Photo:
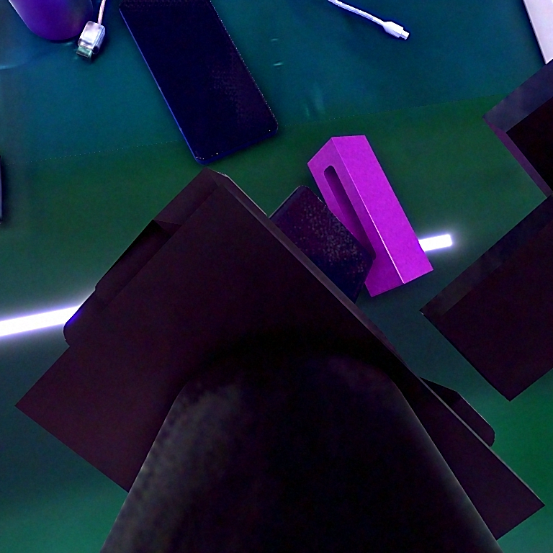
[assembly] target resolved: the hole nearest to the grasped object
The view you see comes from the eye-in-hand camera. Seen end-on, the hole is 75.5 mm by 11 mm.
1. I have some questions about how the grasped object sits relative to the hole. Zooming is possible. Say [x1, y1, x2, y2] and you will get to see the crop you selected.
[260, 100, 490, 330]
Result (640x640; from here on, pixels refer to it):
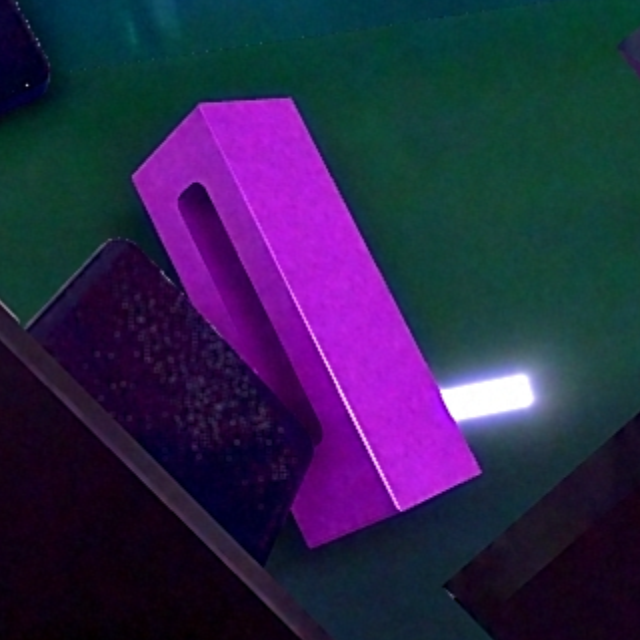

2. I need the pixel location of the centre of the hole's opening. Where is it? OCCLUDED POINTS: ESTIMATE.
(248, 315)

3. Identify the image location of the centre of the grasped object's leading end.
(214, 344)

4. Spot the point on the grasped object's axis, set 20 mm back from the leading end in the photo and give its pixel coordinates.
(186, 387)

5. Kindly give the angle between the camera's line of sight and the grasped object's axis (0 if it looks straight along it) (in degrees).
35

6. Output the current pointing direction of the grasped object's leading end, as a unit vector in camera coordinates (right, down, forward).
[0.44, -0.59, 0.67]

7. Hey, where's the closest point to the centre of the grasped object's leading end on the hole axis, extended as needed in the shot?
(199, 327)

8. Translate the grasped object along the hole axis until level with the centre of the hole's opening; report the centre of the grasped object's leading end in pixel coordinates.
(262, 331)

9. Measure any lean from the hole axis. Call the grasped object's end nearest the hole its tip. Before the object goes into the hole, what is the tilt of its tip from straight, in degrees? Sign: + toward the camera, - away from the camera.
-16°

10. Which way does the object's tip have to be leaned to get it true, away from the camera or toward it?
Toward

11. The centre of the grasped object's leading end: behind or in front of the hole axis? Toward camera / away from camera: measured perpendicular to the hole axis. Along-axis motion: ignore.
in front

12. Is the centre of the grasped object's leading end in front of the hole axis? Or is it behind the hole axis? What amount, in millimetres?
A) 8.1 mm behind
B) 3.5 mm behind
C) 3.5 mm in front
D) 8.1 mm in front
C

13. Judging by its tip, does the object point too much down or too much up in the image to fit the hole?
up
